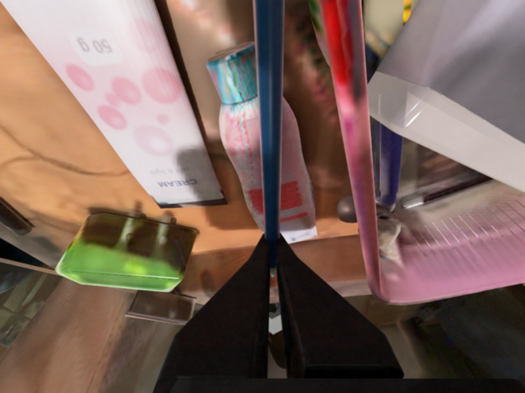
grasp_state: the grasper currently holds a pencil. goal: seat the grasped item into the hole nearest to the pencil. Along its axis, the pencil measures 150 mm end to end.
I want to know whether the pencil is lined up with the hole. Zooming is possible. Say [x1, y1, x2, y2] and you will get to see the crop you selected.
[230, 240, 330, 340]
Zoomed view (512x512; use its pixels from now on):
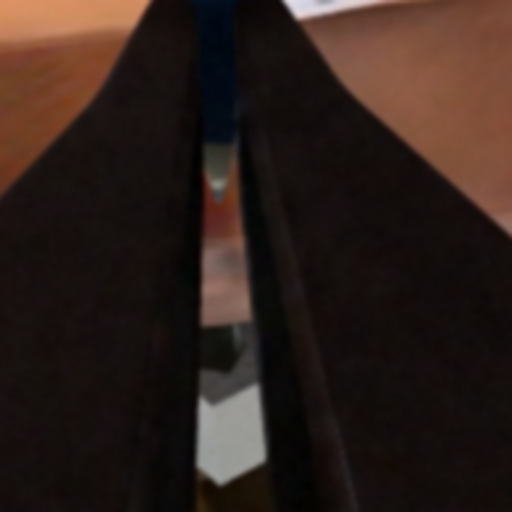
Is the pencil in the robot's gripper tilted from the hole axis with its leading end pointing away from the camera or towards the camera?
towards
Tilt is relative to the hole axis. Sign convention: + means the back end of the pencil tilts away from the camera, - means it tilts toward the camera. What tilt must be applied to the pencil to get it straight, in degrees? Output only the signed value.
-3
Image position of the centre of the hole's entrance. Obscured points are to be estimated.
x=217, y=343
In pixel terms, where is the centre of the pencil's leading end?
x=218, y=200
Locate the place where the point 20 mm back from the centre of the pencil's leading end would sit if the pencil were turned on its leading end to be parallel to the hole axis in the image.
x=213, y=121
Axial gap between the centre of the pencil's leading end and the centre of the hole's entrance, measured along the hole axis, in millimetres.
54.3 mm
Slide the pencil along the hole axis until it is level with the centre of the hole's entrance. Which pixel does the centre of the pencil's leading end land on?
x=227, y=353
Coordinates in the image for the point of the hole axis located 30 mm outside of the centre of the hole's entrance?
x=211, y=267
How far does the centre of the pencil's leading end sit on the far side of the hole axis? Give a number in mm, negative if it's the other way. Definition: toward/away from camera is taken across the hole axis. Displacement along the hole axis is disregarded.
-1.7
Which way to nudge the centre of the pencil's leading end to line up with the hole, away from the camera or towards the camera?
away
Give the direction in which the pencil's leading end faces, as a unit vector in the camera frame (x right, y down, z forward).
[0.04, 0.79, 0.61]
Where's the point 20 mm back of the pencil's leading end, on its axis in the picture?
x=217, y=112
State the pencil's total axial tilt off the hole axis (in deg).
3
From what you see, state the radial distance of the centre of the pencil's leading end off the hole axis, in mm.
2.3
